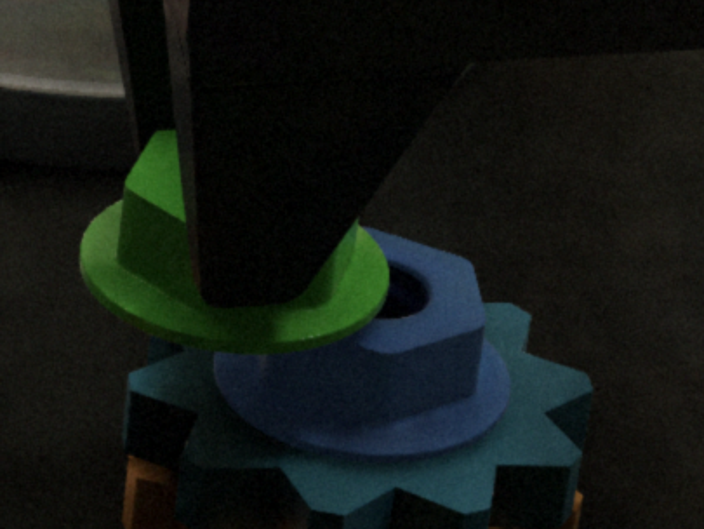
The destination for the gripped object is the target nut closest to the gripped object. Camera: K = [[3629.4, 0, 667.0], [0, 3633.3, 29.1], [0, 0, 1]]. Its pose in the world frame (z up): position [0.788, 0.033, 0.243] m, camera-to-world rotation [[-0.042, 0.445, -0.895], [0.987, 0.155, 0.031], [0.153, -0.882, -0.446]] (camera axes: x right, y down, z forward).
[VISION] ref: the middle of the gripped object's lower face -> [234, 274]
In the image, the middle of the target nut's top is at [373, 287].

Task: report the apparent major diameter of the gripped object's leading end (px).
310

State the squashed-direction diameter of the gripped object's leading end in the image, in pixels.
159

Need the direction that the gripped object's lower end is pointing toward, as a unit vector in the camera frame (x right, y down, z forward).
[-0.16, 0.88, 0.44]

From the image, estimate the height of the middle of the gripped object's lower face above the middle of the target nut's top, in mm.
2.7

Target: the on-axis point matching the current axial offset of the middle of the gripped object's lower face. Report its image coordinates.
[376, 267]

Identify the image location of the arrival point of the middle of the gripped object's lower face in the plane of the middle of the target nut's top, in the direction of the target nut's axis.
[231, 294]

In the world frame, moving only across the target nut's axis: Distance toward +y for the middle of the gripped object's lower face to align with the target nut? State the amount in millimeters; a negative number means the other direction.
15.2

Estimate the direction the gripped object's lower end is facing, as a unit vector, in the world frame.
[0.00, 0.00, -1.00]

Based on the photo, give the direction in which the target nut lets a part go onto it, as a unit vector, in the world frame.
[0.00, 0.00, -1.00]

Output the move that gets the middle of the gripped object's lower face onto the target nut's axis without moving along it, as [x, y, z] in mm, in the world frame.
[-6.2, 15.2, 0.0]

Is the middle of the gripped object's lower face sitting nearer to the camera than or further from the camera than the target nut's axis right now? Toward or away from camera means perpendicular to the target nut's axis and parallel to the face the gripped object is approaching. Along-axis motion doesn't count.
Nearer

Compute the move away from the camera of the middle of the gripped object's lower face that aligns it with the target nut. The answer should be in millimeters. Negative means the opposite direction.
5.2

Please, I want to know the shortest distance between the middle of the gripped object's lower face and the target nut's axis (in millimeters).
16.4
